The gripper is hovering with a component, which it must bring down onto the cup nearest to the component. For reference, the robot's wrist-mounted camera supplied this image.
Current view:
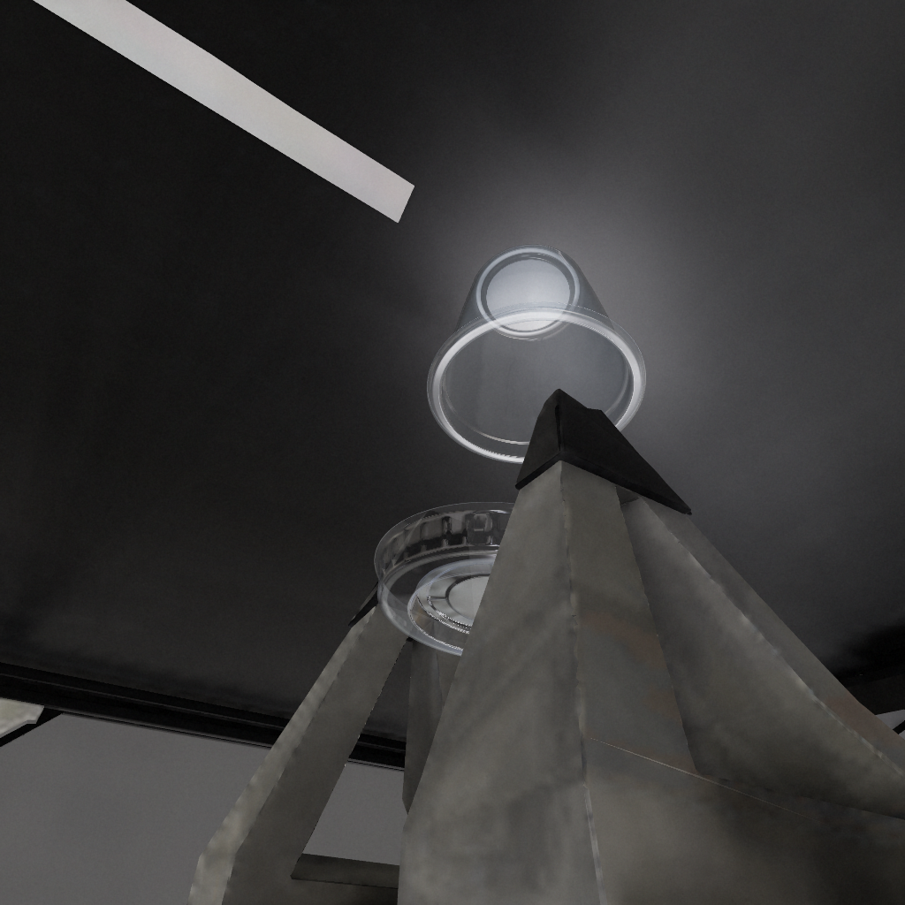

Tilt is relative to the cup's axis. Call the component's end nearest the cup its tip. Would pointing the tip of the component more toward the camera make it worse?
No
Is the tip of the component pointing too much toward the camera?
No
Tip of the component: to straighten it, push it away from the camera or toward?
Toward
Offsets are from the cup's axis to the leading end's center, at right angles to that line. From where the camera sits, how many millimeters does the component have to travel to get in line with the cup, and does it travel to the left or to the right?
8 mm, to the right
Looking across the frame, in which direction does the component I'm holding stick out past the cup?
To the left.
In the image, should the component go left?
No
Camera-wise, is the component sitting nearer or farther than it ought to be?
farther
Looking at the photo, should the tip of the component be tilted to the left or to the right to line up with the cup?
To the left.
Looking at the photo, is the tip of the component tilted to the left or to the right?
To the right.
